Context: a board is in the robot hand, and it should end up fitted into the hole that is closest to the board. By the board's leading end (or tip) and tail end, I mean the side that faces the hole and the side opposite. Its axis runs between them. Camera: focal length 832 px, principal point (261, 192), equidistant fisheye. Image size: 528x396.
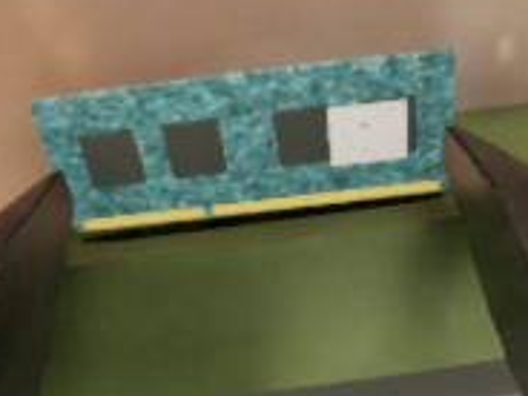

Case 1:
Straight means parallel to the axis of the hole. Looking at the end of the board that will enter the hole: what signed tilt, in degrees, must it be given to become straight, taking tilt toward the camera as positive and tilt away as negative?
23°
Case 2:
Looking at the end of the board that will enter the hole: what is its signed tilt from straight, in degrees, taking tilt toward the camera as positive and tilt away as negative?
-23°
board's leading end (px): (261, 209)
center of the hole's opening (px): (266, 217)
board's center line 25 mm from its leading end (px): (242, 99)
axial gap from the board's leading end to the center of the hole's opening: 1.7 mm
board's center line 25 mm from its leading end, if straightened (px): (239, 73)
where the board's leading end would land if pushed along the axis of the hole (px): (262, 218)
